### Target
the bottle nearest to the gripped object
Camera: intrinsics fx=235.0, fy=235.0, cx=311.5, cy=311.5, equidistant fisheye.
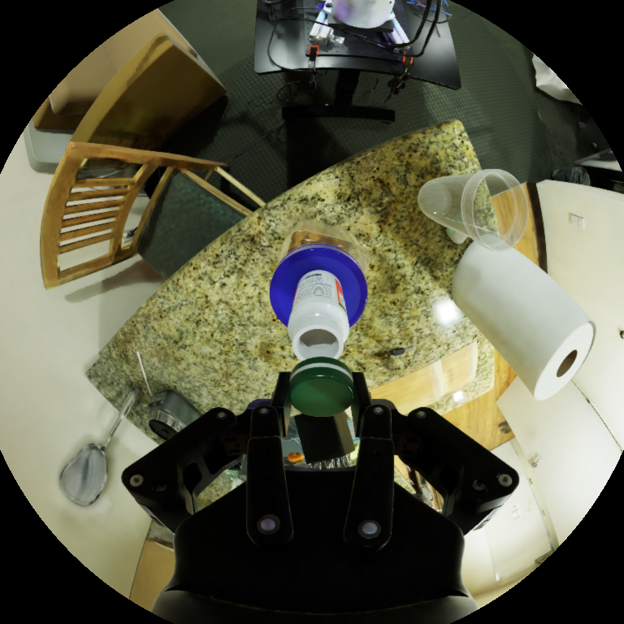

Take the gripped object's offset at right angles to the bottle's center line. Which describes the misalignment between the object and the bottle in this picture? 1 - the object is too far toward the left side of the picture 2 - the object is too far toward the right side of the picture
2
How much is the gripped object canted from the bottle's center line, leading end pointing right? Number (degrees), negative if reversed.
1
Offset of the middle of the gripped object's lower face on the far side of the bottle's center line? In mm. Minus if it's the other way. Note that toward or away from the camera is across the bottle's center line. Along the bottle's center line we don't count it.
-0.9
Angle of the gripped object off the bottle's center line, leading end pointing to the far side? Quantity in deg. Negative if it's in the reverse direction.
-2
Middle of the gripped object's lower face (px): [321, 380]
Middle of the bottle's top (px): [318, 346]
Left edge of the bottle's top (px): [292, 346]
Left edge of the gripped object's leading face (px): [290, 379]
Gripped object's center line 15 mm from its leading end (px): [321, 399]
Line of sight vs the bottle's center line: 37°
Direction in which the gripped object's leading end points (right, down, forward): [0.05, -0.50, 0.87]
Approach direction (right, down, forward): [0.04, -0.48, 0.88]
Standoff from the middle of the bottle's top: 35.6 mm
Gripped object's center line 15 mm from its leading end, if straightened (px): [321, 398]
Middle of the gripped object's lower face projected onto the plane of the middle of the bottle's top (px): [321, 345]
